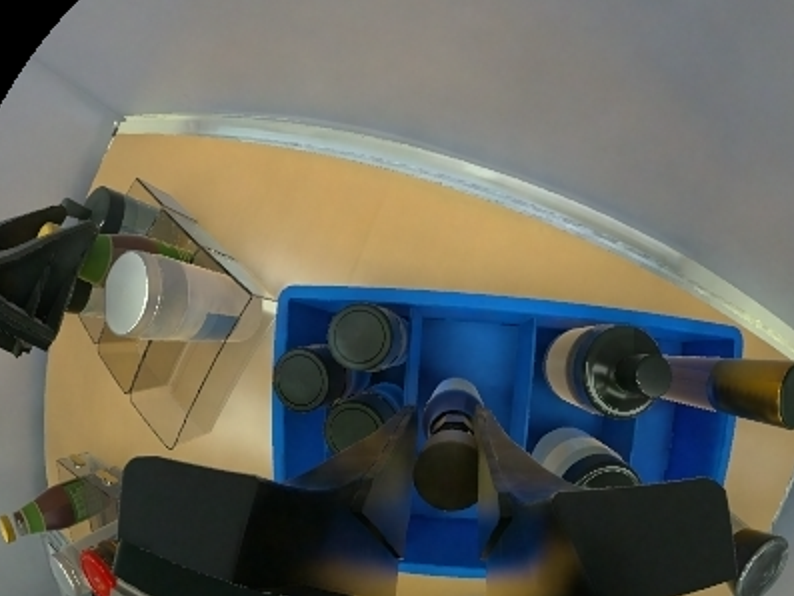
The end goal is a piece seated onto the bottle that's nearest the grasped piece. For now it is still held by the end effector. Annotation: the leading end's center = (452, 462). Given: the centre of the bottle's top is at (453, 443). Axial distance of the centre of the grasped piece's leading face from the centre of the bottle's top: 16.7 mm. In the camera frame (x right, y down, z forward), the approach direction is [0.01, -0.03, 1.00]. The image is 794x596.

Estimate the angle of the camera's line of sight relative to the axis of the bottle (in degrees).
15.0 degrees
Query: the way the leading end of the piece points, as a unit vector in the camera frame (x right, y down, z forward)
[0.02, -0.03, 1.00]
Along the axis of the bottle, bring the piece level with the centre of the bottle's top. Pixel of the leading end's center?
(453, 450)
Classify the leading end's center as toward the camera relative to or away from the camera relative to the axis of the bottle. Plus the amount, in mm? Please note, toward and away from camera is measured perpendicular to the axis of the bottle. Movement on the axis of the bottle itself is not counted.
away, 3.3 mm
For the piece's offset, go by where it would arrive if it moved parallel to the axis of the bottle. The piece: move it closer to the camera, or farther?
Closer
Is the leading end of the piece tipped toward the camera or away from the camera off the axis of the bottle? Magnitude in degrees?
away, 0.1 degrees
